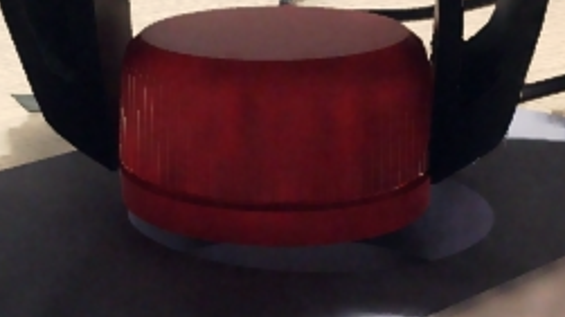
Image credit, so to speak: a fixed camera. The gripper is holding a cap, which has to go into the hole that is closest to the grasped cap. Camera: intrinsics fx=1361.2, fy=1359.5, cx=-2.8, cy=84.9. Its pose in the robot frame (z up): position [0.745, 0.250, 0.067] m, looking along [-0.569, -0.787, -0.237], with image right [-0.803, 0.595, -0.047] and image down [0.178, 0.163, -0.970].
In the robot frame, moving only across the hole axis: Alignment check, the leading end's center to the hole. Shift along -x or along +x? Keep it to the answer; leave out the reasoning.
-x
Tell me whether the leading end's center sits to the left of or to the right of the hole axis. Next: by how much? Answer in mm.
Left, 3.2 mm
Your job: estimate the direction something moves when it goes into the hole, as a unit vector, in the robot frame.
[0.00, 0.00, -1.00]
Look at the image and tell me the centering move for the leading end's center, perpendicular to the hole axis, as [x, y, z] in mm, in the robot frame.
[-2.5, 2.1, 0.0]
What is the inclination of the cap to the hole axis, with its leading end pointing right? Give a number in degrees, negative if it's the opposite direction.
0
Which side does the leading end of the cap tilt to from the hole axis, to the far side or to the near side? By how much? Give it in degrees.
0 deg
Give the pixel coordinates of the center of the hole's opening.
[304, 205]
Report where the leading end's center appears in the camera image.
[272, 192]
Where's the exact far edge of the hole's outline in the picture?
[303, 154]
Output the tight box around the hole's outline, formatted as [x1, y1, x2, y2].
[126, 154, 493, 272]
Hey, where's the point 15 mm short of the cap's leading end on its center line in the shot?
[272, 50]
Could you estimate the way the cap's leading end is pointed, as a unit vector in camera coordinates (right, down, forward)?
[0.05, 0.97, 0.24]
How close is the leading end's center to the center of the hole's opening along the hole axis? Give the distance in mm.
1.5 mm
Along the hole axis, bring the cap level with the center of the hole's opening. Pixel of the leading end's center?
[272, 206]
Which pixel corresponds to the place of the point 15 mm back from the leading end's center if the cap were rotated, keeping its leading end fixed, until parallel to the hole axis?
[272, 49]
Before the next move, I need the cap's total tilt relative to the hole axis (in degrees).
0 deg
